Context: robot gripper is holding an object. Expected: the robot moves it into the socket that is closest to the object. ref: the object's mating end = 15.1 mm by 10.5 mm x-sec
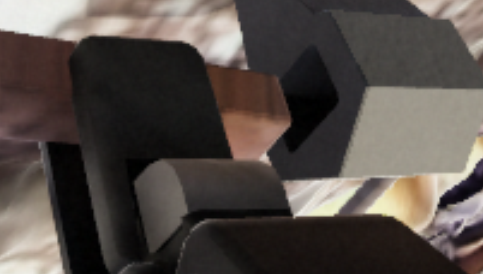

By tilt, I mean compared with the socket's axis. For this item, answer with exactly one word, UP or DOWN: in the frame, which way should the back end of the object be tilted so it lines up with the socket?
DOWN
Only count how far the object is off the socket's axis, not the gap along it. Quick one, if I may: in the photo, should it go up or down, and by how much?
Up, 4.3 mm
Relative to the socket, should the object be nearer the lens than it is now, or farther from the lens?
Farther
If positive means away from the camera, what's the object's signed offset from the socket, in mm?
-12.9 mm
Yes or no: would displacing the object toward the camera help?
No
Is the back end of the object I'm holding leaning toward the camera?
No.
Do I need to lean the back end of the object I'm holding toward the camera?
Yes.
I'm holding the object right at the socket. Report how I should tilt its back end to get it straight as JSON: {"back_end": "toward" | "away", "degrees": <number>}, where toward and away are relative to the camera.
{"back_end": "toward", "degrees": 4}
